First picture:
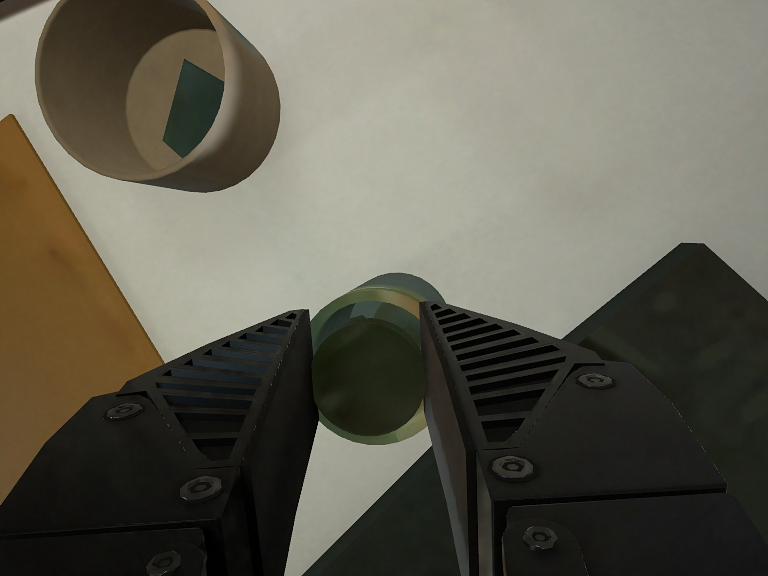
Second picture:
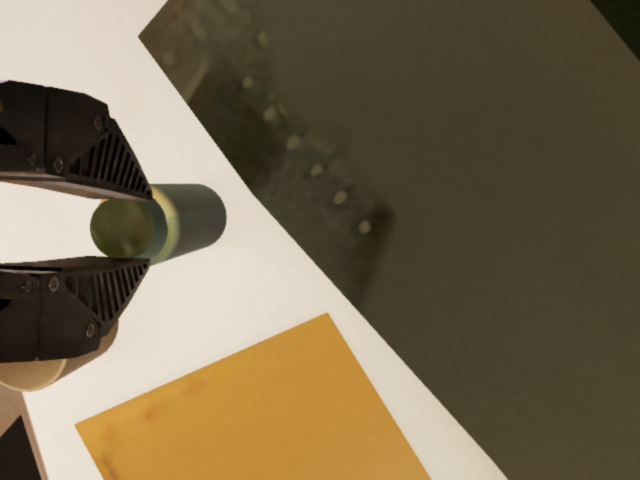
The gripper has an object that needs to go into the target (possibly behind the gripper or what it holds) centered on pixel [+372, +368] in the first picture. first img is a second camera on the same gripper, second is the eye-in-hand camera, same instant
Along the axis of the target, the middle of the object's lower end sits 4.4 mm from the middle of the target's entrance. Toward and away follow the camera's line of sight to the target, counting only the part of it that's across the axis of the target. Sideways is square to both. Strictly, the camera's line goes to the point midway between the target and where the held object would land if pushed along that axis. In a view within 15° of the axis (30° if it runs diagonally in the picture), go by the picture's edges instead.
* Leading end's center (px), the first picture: (370, 372)
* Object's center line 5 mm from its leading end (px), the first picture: (367, 379)
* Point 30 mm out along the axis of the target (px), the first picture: (351, 405)
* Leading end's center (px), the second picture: (126, 227)
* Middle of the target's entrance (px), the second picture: (132, 226)
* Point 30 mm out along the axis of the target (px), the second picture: (88, 234)
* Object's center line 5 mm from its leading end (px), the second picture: (120, 228)
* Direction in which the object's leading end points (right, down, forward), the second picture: [0.10, -0.11, 0.99]
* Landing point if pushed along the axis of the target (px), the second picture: (132, 226)
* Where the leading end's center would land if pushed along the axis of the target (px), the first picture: (372, 368)
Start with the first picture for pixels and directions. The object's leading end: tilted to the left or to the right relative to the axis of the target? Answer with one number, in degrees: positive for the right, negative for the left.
-2.4
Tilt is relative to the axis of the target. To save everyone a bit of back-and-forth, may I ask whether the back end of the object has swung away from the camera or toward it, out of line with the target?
Away
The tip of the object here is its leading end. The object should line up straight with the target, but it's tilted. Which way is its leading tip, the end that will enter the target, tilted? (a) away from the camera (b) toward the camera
b
